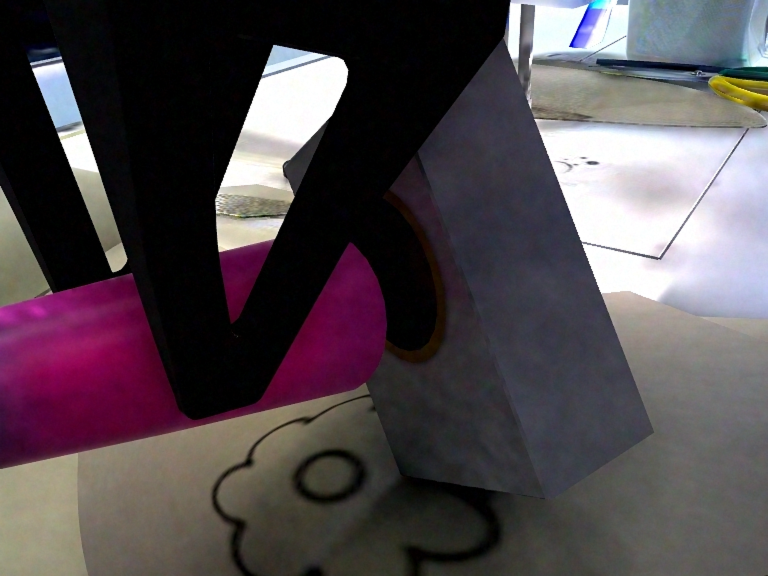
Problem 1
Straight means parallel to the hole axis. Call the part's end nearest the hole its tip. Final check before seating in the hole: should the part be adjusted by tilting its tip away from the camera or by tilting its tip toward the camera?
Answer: It should be adjusted by tilting its tip 20° toward the camera.
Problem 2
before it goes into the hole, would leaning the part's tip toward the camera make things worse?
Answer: no
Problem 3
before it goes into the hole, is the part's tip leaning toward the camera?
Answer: no
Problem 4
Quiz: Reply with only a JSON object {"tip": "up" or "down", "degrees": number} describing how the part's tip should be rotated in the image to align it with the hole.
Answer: {"tip": "up", "degrees": 6}
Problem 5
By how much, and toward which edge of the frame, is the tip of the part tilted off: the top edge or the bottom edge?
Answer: 6° toward the bottom edge
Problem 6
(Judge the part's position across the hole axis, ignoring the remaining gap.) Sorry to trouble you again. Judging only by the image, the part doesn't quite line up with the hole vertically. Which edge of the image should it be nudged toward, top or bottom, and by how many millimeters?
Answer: Top, 3 mm
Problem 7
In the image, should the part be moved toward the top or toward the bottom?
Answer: Top
